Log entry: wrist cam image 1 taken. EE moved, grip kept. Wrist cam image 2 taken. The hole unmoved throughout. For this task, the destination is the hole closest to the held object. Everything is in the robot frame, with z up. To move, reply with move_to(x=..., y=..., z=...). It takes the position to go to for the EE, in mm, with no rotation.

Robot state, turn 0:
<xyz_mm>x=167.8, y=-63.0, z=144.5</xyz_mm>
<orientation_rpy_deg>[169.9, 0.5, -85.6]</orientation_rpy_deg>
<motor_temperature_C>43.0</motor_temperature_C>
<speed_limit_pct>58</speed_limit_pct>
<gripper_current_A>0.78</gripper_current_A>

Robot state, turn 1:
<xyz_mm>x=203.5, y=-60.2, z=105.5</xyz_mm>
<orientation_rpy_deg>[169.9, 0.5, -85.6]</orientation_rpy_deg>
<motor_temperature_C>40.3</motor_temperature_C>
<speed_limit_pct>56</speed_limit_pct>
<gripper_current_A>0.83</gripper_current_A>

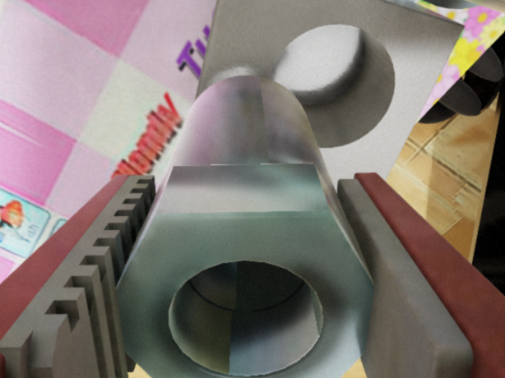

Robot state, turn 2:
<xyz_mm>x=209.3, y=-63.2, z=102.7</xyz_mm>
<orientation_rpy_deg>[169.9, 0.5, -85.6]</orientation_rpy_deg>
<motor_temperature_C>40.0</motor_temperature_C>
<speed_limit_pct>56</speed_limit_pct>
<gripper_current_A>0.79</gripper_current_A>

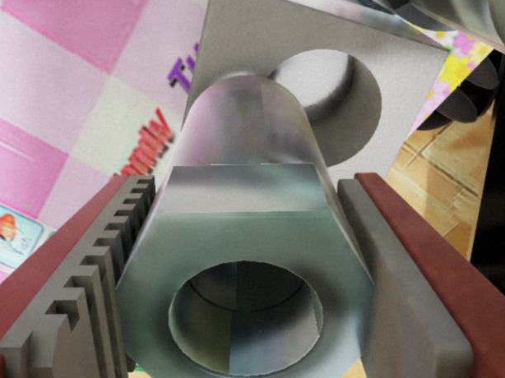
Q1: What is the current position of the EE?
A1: x=209.3, y=-63.2, z=102.7
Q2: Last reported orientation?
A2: [169.9, 0.5, -85.6]
